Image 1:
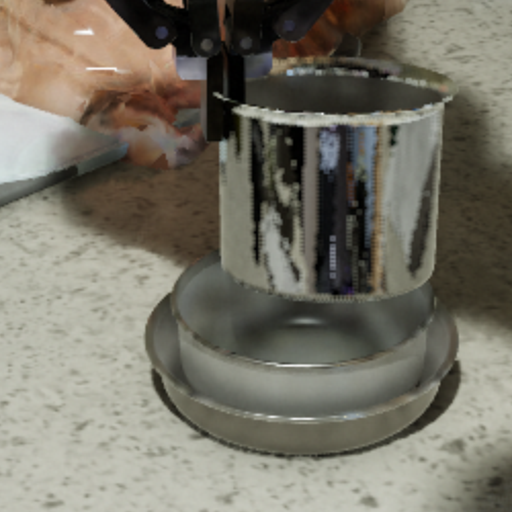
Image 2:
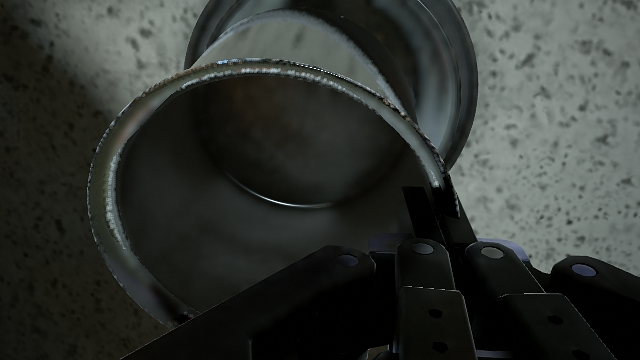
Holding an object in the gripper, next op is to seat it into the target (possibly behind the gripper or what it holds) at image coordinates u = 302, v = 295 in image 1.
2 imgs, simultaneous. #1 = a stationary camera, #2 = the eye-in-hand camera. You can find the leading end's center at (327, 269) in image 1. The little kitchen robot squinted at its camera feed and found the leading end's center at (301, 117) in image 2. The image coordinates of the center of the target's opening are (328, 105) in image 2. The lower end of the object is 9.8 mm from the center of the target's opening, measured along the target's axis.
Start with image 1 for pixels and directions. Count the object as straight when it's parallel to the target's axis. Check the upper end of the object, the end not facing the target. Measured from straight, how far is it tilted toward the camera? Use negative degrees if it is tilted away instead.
-11°

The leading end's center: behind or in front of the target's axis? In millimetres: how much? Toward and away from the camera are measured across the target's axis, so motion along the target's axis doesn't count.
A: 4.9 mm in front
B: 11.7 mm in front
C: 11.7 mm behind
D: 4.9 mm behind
D

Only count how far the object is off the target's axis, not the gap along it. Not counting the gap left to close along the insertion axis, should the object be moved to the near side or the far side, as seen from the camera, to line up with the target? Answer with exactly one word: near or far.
near

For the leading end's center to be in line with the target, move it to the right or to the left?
Left

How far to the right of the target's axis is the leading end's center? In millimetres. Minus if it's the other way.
10.1

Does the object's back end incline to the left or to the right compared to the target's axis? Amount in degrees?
0°
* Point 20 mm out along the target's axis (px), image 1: (303, 253)
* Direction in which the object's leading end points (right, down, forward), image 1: [-0.02, 0.98, 0.21]
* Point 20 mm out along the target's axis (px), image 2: (327, 117)
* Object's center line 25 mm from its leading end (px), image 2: (294, 145)
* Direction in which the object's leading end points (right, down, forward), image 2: [0.08, -0.52, 0.85]
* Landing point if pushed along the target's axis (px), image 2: (302, 111)
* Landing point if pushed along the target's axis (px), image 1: (326, 290)

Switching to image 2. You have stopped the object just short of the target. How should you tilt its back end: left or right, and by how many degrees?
Right, 3°

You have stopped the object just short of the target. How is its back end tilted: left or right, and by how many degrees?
Left, 3°
